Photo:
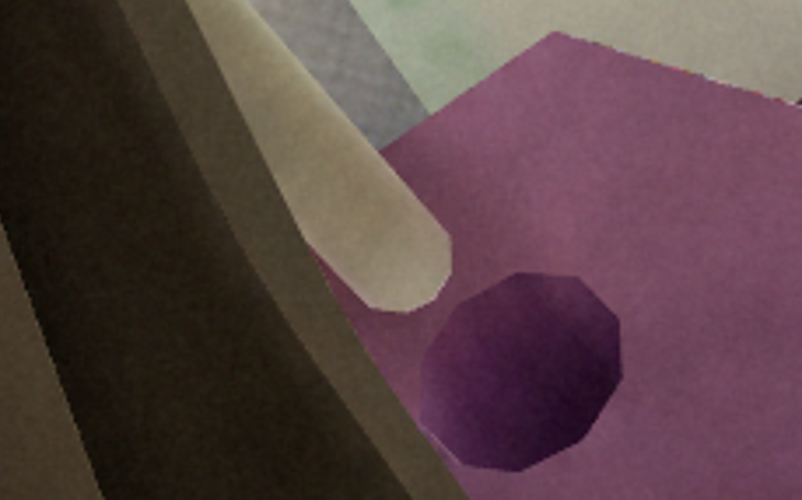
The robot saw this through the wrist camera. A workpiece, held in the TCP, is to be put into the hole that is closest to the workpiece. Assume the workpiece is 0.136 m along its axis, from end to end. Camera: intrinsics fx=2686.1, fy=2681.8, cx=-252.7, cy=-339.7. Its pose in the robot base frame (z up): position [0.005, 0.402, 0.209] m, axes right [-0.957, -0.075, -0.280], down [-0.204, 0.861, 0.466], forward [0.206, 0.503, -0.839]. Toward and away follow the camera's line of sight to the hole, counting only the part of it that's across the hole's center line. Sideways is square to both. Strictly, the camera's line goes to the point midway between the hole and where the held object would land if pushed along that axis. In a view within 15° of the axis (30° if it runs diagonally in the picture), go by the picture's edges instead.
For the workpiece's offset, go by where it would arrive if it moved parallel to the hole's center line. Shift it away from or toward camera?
Toward
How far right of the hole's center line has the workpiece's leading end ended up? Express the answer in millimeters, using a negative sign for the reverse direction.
0
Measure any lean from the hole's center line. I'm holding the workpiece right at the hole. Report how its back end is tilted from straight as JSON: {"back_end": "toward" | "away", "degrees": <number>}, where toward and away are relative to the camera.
{"back_end": "toward", "degrees": 10.7}
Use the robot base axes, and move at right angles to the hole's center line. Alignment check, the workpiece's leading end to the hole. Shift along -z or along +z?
+z
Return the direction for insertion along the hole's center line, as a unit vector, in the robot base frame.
[-0.65, 0.72, -0.25]
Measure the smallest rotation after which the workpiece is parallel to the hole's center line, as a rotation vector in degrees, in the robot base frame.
[5, 7, 7]
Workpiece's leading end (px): x=406, y=268
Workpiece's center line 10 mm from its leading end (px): x=318, y=171
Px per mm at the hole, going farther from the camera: 16.3
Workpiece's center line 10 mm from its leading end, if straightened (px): x=293, y=153
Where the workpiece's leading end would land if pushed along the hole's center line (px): x=483, y=346
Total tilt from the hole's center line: 10.8°
